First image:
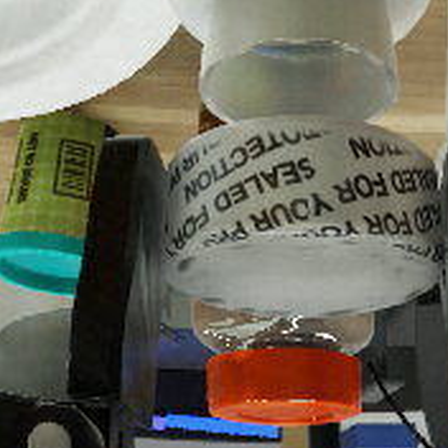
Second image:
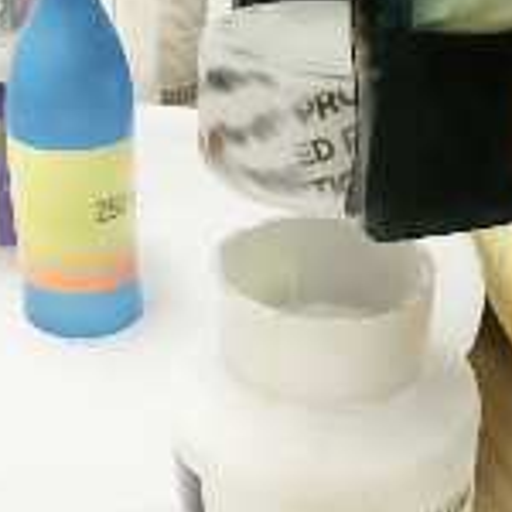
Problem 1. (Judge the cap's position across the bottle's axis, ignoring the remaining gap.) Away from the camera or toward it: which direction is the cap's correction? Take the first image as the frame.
Away from the camera.
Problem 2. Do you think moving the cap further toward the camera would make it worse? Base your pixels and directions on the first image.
Yes
